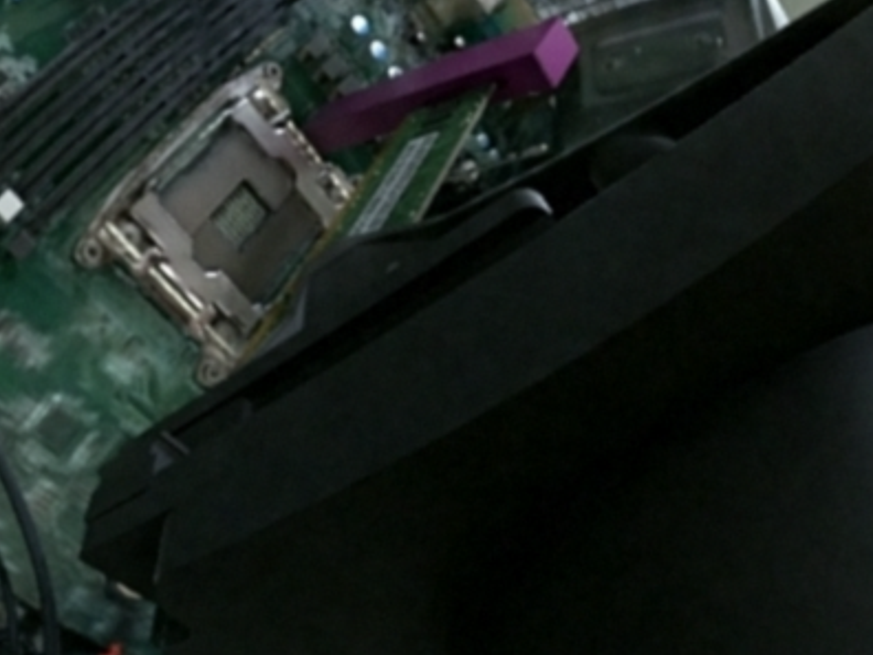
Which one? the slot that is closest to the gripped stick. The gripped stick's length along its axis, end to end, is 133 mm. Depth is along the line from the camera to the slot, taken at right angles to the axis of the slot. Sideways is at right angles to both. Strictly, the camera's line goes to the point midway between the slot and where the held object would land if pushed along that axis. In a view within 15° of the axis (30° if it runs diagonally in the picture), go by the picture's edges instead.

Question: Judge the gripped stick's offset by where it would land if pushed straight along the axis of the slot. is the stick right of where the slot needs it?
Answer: no
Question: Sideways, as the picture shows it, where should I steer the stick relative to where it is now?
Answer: Further right
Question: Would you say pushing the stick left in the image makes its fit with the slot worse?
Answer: Yes
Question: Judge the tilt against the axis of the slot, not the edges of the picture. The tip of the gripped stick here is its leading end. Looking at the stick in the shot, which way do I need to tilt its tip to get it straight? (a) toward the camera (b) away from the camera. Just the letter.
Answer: a
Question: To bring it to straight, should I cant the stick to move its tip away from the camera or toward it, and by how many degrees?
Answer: Tip toward the camera, 6°
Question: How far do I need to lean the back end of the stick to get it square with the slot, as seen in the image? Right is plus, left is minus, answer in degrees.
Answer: -4°
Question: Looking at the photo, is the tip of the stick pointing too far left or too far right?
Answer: It's pointing too far left.
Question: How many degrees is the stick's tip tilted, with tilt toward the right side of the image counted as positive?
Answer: -4°
